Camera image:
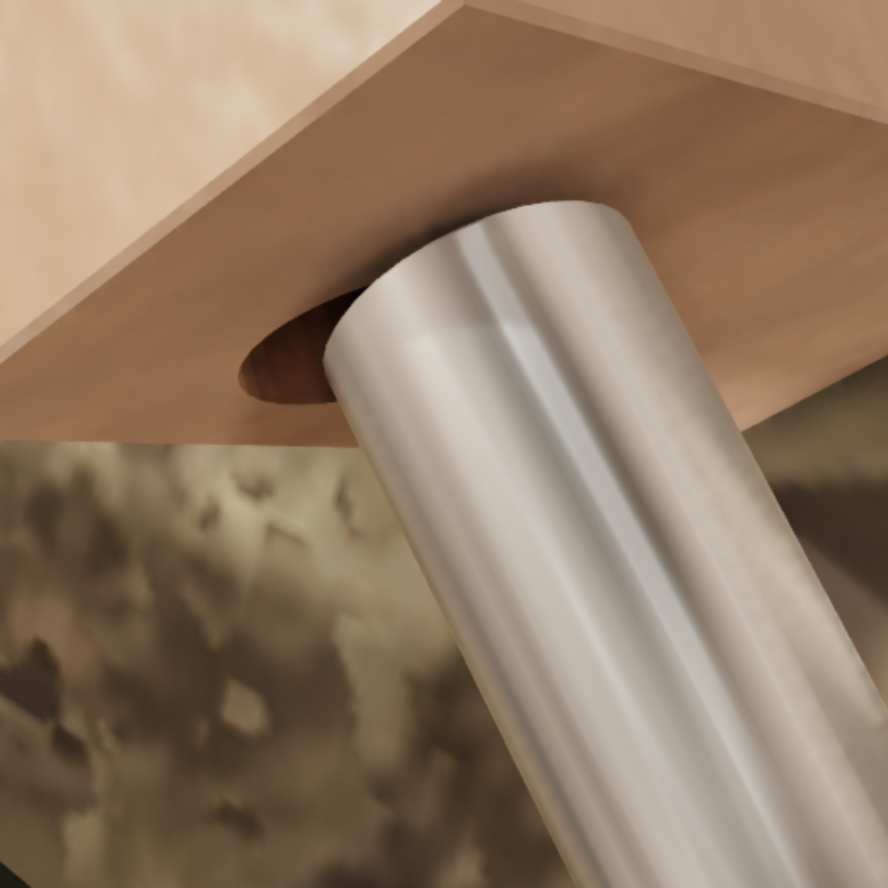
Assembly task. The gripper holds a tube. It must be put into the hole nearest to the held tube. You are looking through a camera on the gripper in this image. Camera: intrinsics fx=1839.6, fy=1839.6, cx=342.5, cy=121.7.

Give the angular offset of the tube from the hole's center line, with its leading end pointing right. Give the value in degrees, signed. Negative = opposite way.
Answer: -7
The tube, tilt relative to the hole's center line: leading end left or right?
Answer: left
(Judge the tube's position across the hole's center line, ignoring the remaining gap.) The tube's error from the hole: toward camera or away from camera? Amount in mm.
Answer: Toward camera, 11.3 mm.
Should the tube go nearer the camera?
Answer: No
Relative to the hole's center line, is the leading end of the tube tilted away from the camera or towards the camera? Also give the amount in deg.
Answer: 5° away
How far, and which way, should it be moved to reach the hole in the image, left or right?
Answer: 6.0 mm left
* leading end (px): [477, 300]
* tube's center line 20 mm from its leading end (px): [626, 592]
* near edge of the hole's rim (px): [369, 284]
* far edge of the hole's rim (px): [410, 384]
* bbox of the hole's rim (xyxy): [238, 264, 542, 404]
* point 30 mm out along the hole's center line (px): [534, 786]
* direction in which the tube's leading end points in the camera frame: [-0.38, -0.77, 0.52]
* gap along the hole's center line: 3.4 mm
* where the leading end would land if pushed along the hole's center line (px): [460, 251]
